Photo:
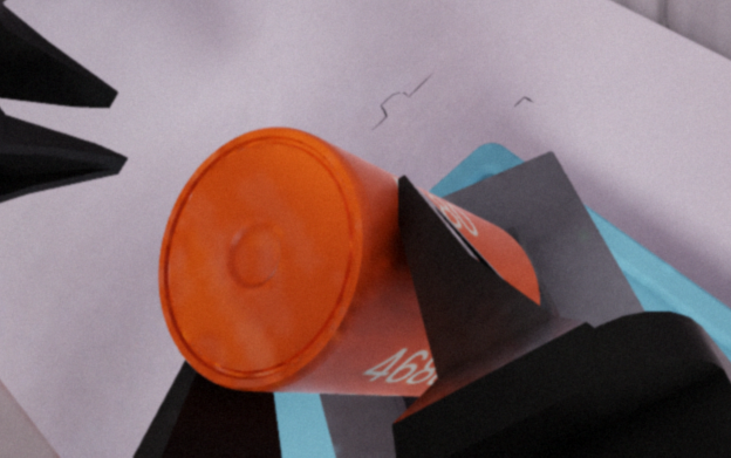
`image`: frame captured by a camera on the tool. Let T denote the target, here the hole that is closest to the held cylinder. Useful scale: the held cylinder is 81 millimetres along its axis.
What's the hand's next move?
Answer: Tilt the held cylinder's top 20 deg right and 10 deg away from the camera, pivoting on its leading end. Then guide it straight in.
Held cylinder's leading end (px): (454, 305)
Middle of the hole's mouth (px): (465, 330)
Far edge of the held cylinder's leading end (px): (414, 234)
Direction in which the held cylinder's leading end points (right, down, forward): [0.53, 0.20, 0.82]
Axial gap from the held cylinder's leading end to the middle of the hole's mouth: 17.2 mm
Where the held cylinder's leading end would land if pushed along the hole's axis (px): (466, 332)
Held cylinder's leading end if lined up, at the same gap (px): (453, 303)
